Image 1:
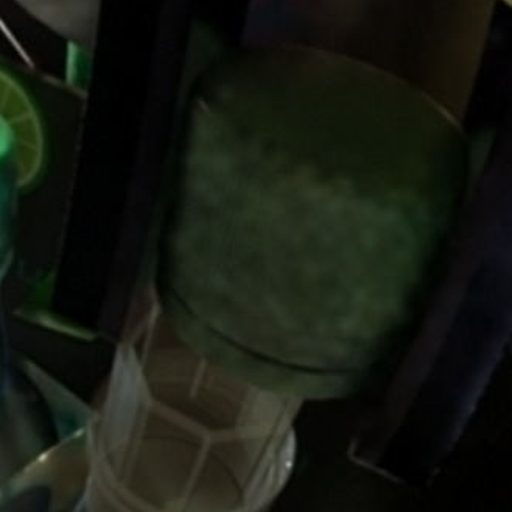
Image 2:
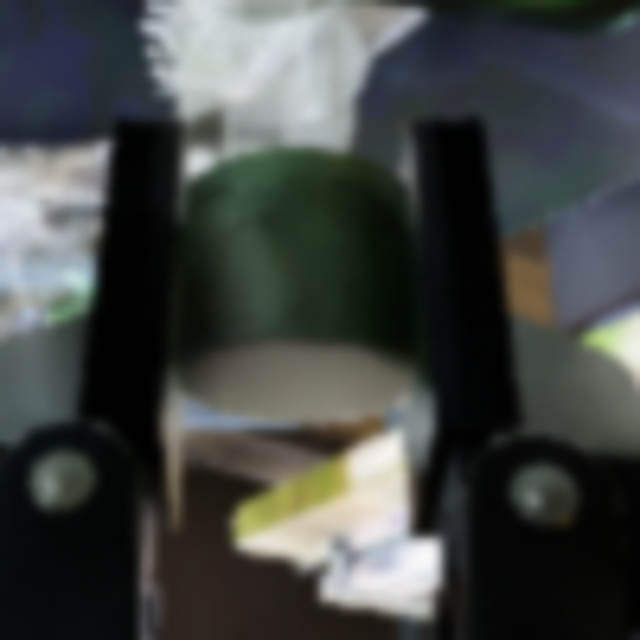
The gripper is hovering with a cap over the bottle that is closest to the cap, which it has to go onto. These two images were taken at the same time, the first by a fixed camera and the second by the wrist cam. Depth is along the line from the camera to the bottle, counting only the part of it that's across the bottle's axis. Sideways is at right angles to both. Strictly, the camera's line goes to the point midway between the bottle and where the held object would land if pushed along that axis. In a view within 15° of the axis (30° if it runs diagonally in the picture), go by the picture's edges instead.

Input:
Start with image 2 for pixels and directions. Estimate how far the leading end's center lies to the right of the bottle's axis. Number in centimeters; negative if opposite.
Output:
+0.4
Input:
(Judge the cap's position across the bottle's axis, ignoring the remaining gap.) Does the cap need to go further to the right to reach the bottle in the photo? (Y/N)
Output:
N
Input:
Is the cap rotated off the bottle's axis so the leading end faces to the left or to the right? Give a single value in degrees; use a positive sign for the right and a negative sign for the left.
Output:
0
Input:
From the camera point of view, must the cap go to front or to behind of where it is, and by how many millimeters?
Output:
To behind, 2 mm
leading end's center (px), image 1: [281, 297]
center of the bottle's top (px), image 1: [217, 362]
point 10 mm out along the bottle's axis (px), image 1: [240, 287]
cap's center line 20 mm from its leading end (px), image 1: [339, 107]
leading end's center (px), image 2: [295, 209]
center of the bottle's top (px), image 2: [261, 143]
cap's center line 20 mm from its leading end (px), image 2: [294, 385]
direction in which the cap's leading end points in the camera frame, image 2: [0.05, -0.89, 0.46]
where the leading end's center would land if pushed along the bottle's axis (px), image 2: [296, 135]
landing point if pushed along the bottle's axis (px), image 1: [255, 366]
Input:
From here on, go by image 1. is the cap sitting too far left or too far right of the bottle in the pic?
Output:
too far right
